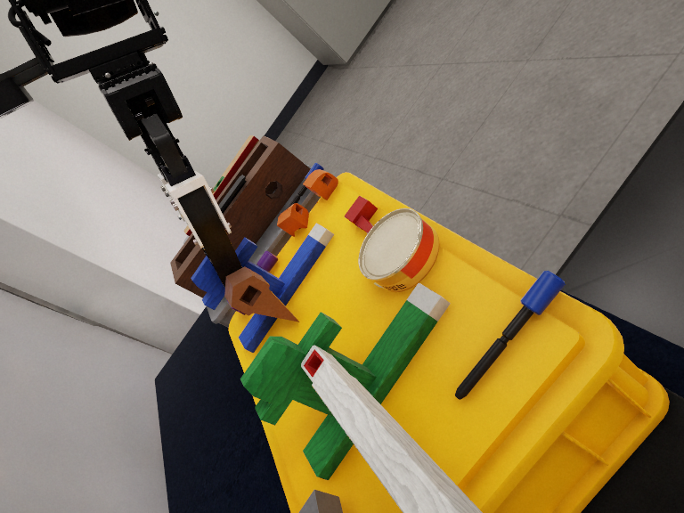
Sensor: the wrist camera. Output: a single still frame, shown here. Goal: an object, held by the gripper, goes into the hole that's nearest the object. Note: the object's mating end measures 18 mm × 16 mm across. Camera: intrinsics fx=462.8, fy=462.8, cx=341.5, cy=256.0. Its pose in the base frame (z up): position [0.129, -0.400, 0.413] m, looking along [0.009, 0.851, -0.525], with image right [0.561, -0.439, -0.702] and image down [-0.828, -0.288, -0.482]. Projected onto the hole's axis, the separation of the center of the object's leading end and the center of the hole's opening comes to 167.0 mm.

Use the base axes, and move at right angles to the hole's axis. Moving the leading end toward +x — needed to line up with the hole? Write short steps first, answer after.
Move to the right ≈ -1.9 mm, along [0.62, 0.00, -0.78]
Move toward the bottom of the picture ≈ 16.1 mm, along [-0.78, 0.00, -0.62]
x: -1.9 × 0.62 + 16.1 × -0.78 = -13.7 mm
So: no
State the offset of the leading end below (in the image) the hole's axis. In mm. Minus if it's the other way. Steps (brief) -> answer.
Leading end at [314, 357], hole at [250, 296]
Gap along the axis ≈ 167.0 mm
Pushed straight in, it lands at [251, 281]
Its miss has a component of 14.4 px toward the top of the picture
Scale that way ≈ 0.89 px/mm
Offset = 14.4 / 0.89 = 16.2 mm
So: -16.2
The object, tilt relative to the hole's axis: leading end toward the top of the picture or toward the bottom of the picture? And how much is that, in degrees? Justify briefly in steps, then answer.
Leading end at [314, 357]
50 mm back along its center line: [339, 388]
If it were straight, that would be at [344, 395]
The difference has a component of 7.7 px toward the top of the picture
At about 1.35 px/mm, that's 7.7 / 1.35 = 5.7 mm
Its tail end leans asin(5.7 / 50) = 7° that way, so its leading end points toward the bottom of the picture
So: down, 7 deg
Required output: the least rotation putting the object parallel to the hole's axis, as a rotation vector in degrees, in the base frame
[7, 0, -3]
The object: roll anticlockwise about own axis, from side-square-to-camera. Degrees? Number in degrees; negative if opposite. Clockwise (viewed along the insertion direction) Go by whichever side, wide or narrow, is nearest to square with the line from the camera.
18
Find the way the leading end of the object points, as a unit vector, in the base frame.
[-0.05, 0.99, -0.12]
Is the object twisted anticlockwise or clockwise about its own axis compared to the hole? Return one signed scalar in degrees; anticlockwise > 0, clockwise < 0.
-1
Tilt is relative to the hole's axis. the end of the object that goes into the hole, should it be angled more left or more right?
left
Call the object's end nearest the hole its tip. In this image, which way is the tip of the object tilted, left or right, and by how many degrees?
Right, 4 degrees
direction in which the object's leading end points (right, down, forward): [-0.37, -0.19, 0.91]
